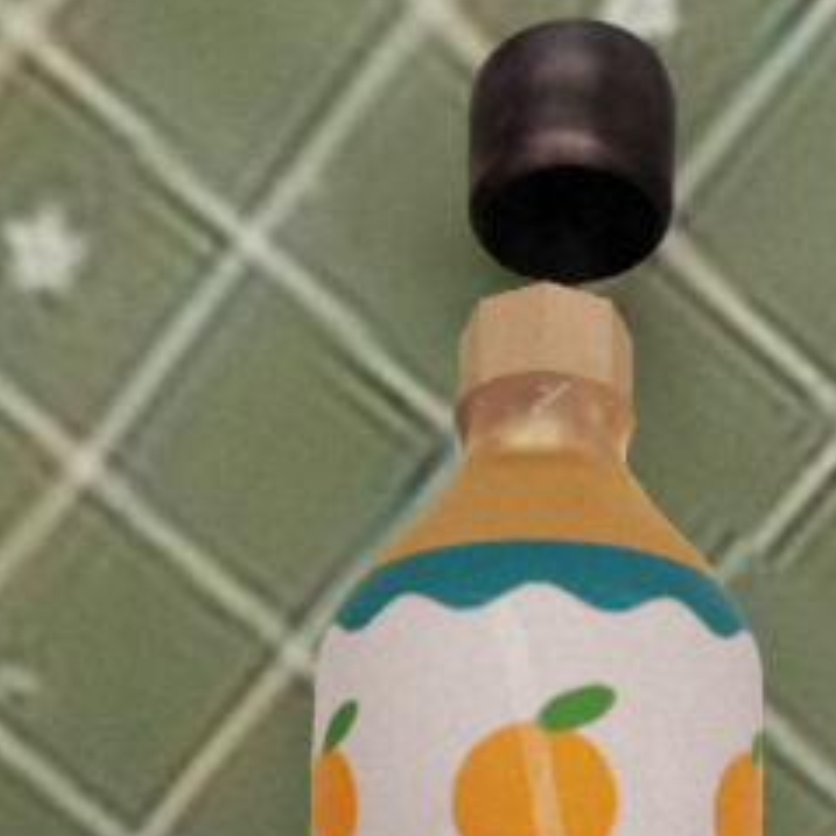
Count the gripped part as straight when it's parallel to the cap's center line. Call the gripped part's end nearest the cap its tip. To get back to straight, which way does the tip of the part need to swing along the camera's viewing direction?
Toward the camera

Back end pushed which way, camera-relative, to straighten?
Away from the camera.

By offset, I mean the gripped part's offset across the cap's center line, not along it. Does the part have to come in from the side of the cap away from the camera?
No

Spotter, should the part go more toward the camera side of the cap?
No

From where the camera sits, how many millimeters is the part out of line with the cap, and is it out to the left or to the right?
3.2 mm, to the left

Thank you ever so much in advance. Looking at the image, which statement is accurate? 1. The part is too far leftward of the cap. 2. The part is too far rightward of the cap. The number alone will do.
1

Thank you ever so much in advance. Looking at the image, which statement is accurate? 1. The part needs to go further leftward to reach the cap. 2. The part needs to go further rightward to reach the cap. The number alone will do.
2
